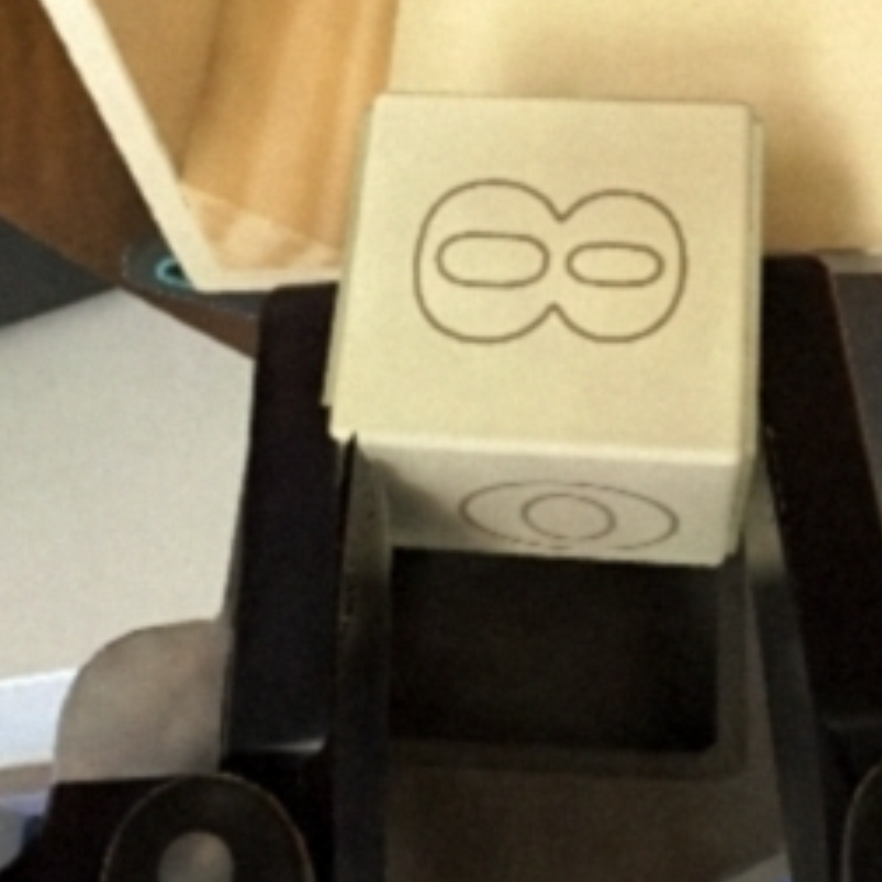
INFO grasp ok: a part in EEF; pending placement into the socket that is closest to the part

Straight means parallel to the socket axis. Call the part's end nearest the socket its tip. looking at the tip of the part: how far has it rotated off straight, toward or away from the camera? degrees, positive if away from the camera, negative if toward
+8.7°
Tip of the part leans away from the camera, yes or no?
Yes
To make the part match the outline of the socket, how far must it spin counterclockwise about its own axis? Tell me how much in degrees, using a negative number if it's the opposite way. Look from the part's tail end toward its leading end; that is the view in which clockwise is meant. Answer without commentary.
1.5
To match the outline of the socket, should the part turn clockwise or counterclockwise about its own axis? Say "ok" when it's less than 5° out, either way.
ok
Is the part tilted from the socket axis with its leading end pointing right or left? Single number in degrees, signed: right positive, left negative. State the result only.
0.9
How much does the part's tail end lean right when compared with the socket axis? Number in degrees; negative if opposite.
-0.9
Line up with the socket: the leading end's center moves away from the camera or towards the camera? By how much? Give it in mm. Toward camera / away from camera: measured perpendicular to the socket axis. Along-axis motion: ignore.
7.7 mm towards
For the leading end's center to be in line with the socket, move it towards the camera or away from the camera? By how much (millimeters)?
7.7 mm towards
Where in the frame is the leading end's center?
[564, 401]
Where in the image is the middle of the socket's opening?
[543, 584]
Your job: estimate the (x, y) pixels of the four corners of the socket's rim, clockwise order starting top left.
[386, 433], [717, 443], [722, 756], [354, 736]
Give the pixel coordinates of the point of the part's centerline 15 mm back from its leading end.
[560, 337]
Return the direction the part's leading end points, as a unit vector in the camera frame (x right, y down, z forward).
[0.10, 0.41, 0.91]
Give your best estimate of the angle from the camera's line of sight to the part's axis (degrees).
19.8
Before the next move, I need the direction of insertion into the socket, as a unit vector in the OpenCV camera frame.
[0.09, 0.54, 0.83]
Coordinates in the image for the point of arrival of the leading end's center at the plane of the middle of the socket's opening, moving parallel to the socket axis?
[568, 511]
